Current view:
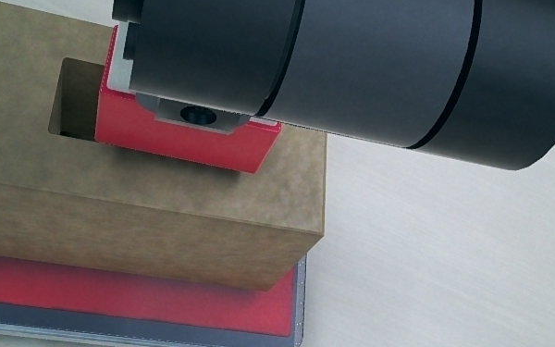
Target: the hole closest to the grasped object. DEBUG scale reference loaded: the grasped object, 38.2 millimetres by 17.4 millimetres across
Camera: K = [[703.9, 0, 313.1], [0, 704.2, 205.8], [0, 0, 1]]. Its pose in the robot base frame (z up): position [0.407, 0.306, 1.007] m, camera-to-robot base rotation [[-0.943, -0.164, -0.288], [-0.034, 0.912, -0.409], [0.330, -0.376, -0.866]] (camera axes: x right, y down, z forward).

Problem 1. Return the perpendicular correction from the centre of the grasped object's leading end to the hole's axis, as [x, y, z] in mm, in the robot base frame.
[8.9, -5.4, 0.0]
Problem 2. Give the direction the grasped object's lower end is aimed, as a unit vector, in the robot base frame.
[-0.01, -0.01, -1.00]
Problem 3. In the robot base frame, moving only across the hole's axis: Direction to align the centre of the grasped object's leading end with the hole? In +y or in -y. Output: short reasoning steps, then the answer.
Move right ≈ -9.5 mm, along [-0.99, 0.13, 0.00]
Move away from the camera ≈ 4.2 mm, along [-0.13, -0.99, 0.00]
y: -9.5 × 0.13 + 4.2 × -0.99 = -5.4 mm
Answer: -y
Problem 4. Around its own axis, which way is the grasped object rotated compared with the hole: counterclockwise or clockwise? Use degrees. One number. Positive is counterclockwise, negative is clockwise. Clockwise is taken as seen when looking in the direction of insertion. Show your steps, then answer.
Across its lower end, its midline runs from (101, 108) to (259, 143)
Matched to the hole, that would run from (100, 111) to (259, 141)
So it's rolled about 2° clockwise
Answer: -2
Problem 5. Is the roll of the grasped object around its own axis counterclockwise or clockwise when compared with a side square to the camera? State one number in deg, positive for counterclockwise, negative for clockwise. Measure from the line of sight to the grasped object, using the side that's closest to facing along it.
8
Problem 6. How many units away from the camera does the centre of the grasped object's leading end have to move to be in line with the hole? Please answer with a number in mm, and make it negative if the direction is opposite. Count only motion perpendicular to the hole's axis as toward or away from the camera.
4.2
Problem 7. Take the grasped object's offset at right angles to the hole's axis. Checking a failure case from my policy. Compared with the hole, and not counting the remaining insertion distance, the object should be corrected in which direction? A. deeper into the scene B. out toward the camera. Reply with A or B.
A
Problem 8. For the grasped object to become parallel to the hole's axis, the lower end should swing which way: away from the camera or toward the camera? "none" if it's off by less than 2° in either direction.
none
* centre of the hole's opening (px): (145, 111)
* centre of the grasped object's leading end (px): (182, 126)
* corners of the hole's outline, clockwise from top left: (63, 56), (232, 92), (225, 165), (46, 132)
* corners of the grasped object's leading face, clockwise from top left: (108, 77), (263, 113), (256, 175), (93, 141)
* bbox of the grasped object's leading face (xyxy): [93, 77, 263, 175]
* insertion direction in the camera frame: [-0.33, 0.38, 0.87]
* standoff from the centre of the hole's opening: 5.8 mm
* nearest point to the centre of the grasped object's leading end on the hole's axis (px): (148, 99)
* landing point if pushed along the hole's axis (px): (178, 137)
